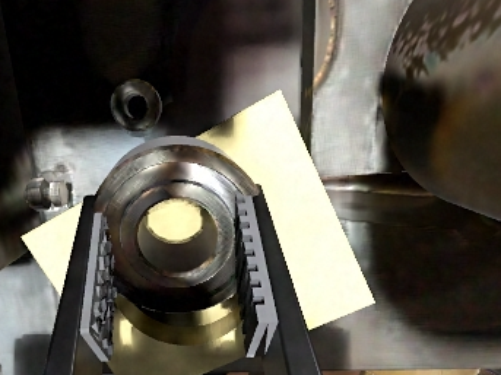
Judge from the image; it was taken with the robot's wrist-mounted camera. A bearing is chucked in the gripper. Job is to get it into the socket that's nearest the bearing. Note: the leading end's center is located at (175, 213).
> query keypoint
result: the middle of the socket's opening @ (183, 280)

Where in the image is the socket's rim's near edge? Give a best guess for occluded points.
(194, 207)

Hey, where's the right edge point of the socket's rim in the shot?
(258, 291)

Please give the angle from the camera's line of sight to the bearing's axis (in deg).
18°

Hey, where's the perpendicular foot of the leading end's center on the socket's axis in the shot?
(182, 283)

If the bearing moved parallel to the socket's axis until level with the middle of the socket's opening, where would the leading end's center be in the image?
(176, 211)

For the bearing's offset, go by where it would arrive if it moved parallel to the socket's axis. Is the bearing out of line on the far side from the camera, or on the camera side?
On the camera side, 24.7 mm.

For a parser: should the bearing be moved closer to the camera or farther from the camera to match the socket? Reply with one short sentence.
It should be moved farther from the camera.

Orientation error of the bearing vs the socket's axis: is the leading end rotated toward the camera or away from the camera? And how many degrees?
toward, 5°
